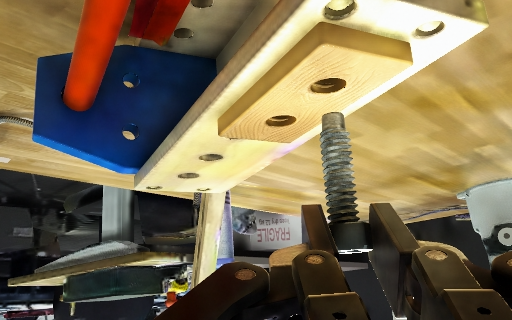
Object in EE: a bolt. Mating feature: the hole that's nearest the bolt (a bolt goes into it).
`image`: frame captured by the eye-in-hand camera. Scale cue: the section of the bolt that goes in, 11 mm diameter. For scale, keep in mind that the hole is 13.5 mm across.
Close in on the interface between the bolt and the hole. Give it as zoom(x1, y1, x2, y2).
zoom(220, 70, 390, 240)
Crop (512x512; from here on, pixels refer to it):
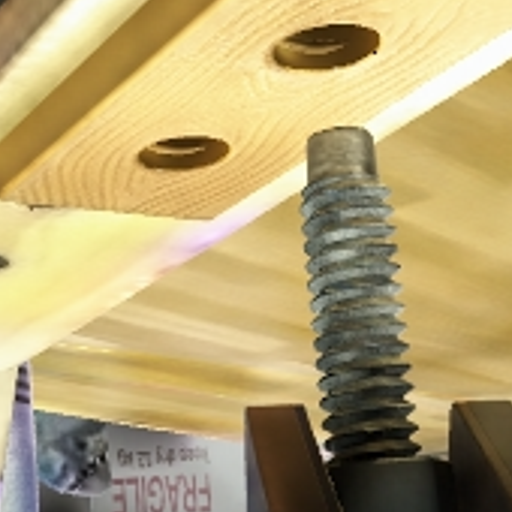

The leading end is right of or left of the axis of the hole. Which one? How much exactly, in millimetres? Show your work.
Leading end at [338, 135], hole at [326, 49]
Gap along the axis ≈ 10.9 mm
Pushed straight in, it lands at [328, 56]
Its miss has a component of 0.6 px right
Scale that way ≈ 8.01 px/mm
Offset = 0.6 / 8.01 = 0.1 mm
Answer: 0.1 mm right

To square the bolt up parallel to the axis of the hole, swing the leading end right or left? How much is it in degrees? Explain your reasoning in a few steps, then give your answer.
Leading end at [338, 135]
30 mm back along its center line: [363, 371]
If it were straight, that would be at [368, 369]
The difference has a component of 5.3 px left
At about 8.5 px/mm, that's 5.3 / 8.5 = 0.6 mm
Its back end leans asin(0.6 / 30) = 1° that way, so its leading end points right
Answer: 1° left

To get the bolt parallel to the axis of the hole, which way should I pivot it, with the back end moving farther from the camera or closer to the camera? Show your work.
If it were straight, the bolt would be seen about 69° from end-on
It's seen about 70° from end-on
Its back end leans 70 - 69 = 1° farther from the camera, so its leading end points closer to the camera
Answer: Closer

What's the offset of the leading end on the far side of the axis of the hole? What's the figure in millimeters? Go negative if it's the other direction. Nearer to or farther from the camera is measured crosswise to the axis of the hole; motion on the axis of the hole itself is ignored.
2.1

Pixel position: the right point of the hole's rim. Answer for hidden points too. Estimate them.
[381, 41]
